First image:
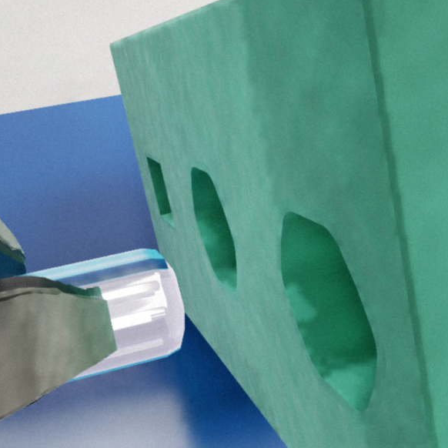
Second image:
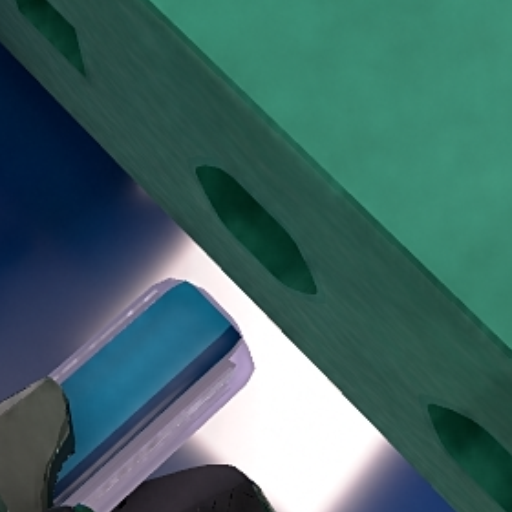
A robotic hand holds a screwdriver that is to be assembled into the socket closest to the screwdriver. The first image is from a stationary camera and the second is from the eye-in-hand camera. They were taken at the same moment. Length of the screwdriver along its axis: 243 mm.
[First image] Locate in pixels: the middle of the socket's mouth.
(212, 229)
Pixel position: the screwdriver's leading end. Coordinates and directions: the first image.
(176, 296)
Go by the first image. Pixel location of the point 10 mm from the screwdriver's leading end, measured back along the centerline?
(130, 307)
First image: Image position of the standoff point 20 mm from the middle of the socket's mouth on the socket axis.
(125, 254)
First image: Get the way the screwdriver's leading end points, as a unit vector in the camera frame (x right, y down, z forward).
[0.96, -0.20, 0.21]
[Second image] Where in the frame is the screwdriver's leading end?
(219, 316)
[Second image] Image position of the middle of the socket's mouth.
(255, 230)
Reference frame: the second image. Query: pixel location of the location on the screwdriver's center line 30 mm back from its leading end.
(85, 436)
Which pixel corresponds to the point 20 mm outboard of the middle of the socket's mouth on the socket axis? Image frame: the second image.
(164, 311)
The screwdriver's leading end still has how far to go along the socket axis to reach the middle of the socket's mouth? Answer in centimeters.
1.2 cm
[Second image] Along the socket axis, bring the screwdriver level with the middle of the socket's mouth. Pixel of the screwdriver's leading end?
(272, 268)
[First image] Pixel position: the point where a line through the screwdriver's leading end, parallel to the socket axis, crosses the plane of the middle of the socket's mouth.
(229, 280)
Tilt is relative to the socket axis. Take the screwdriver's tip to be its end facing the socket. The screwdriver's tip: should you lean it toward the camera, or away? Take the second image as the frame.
toward
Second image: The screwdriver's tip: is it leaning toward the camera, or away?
away
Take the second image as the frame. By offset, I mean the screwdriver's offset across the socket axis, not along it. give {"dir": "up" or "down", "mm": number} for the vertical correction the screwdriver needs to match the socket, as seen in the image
{"dir": "up", "mm": 7}
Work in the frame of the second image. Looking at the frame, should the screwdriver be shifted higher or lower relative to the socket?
Higher
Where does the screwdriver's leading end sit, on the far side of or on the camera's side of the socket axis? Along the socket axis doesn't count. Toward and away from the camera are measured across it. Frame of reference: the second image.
Far side
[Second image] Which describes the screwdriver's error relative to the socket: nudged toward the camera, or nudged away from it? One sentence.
It's nudged away from the camera.
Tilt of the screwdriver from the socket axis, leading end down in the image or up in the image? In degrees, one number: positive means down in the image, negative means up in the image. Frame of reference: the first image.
4
